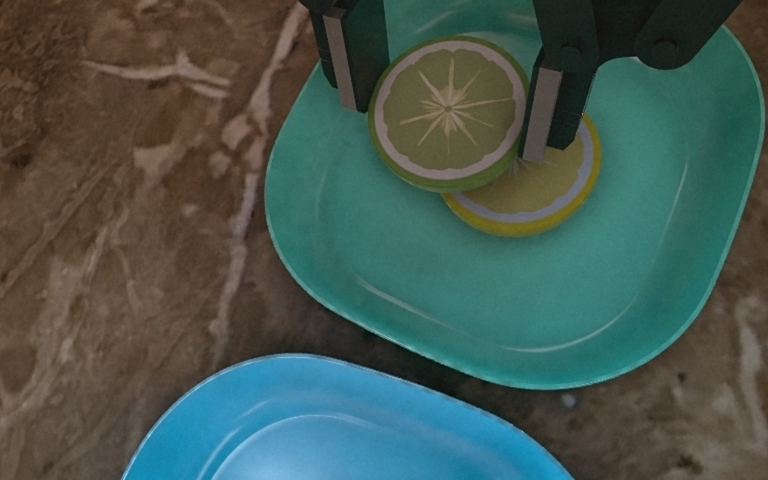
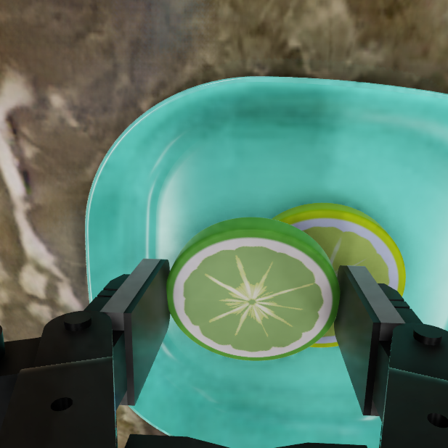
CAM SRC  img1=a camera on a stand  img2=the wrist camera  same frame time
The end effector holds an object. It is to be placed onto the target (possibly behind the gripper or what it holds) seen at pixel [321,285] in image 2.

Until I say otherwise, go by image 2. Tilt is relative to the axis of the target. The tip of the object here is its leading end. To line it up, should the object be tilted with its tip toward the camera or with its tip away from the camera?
Tilt it 6.0° with its tip away from the camera.

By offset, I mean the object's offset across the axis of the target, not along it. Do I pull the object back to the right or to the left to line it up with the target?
right

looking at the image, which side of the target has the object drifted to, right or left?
left

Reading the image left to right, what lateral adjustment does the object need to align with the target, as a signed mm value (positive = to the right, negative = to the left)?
+21.0 mm

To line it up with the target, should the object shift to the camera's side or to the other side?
the other side

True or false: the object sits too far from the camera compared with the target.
False
